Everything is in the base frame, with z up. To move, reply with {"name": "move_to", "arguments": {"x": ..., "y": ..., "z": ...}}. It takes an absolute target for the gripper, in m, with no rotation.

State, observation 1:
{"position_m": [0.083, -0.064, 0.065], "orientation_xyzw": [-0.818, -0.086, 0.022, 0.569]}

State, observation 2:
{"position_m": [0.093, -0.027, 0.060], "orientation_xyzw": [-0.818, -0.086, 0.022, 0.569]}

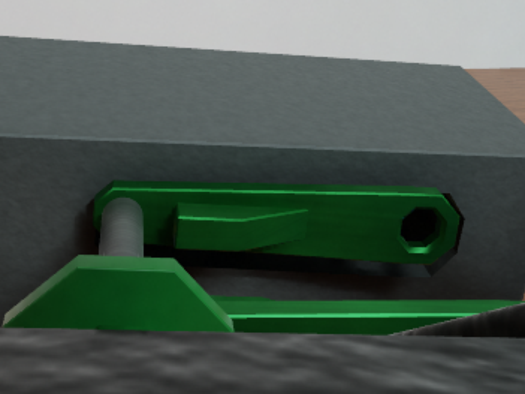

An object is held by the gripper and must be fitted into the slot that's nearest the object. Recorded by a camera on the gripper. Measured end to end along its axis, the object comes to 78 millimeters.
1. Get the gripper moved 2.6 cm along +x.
{"name": "move_to", "arguments": {"x": 0.119, "y": -0.027, "z": 0.060}}
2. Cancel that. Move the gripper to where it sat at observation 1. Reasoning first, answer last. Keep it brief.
Now at [0.093, -0.027, 0.060]
Move by [-0.010, -0.037, 0.005]
x: 0.093 - 0.010 = 0.083
y: -0.027 - 0.037 = -0.064
z: 0.060 + 0.005 = 0.065
=> {"name": "move_to", "arguments": {"x": 0.083, "y": -0.064, "z": 0.065}}
